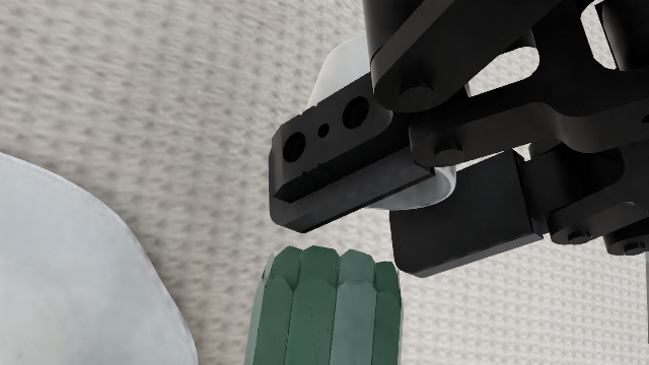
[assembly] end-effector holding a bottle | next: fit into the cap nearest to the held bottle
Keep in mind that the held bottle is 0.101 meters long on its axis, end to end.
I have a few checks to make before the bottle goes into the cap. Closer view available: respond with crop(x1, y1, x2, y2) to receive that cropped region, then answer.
crop(230, 25, 570, 365)
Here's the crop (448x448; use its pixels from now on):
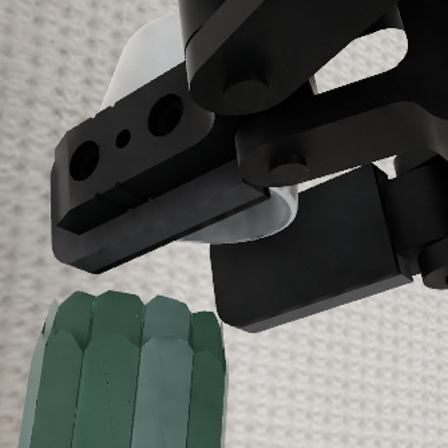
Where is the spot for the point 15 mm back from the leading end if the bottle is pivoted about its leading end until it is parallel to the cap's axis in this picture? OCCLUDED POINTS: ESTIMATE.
(127, 403)
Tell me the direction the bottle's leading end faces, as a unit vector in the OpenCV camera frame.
[0.11, -0.92, 0.38]
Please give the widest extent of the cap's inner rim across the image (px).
190
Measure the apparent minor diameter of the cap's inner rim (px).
68
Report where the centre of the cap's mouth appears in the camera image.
(189, 208)
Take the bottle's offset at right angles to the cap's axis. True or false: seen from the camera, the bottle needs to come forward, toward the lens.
False
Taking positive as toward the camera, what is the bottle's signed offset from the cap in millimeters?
+2 mm
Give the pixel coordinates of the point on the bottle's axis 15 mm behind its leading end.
(127, 403)
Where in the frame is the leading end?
(136, 315)
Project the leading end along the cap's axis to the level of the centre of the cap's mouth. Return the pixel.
(148, 200)
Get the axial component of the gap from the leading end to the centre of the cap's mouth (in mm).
21
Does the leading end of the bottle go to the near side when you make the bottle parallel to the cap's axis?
Yes
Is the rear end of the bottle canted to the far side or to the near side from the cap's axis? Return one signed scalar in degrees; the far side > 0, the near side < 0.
-2
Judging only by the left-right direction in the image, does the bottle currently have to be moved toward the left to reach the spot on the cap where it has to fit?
No
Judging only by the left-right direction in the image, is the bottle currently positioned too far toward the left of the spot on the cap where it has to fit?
Yes
